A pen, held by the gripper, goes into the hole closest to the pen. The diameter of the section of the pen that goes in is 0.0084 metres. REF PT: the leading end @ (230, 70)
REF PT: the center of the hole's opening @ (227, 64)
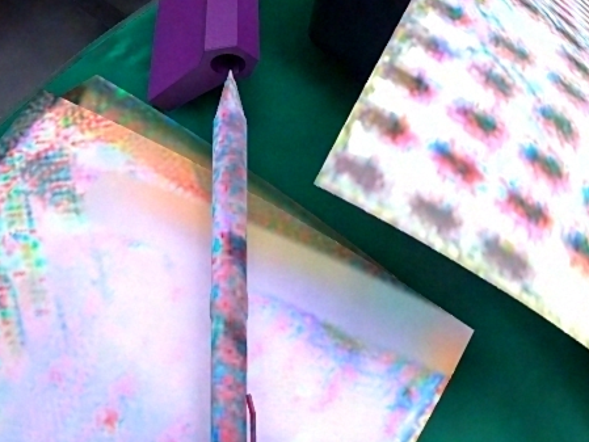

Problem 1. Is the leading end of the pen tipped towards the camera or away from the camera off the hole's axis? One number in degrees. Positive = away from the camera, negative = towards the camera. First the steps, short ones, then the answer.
If it were straight, the pen would be seen about 52° from end-on
It's seen about 56° from end-on
Its tail end leans 56 - 52 = 4° away from the camera, so its leading end points towards the camera
Answer: -4
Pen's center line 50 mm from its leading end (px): (230, 248)
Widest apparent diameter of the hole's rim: 35 px
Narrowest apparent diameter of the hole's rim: 21 px
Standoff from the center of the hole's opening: 2.6 mm
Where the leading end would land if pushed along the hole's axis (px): (230, 63)
